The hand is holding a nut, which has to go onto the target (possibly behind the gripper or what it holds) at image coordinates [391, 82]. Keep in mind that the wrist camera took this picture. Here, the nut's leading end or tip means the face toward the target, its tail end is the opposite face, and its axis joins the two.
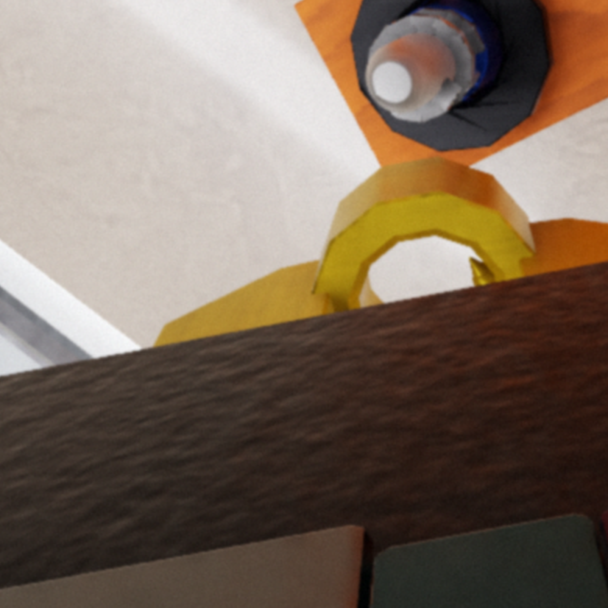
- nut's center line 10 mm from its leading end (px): x=429, y=292
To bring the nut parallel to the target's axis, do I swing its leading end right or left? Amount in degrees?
16 degrees right
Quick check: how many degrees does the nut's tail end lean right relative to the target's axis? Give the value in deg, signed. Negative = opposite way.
16
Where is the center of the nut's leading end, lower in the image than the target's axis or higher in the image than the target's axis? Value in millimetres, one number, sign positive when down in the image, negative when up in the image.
17.1
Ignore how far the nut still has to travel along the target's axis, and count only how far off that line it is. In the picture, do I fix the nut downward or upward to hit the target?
Fix it upward in the picture.
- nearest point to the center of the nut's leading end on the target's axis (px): x=365, y=96
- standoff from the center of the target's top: 8.7 mm
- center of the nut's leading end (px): x=429, y=259
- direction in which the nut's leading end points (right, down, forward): [-0.01, -0.27, 0.96]
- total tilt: 16 degrees
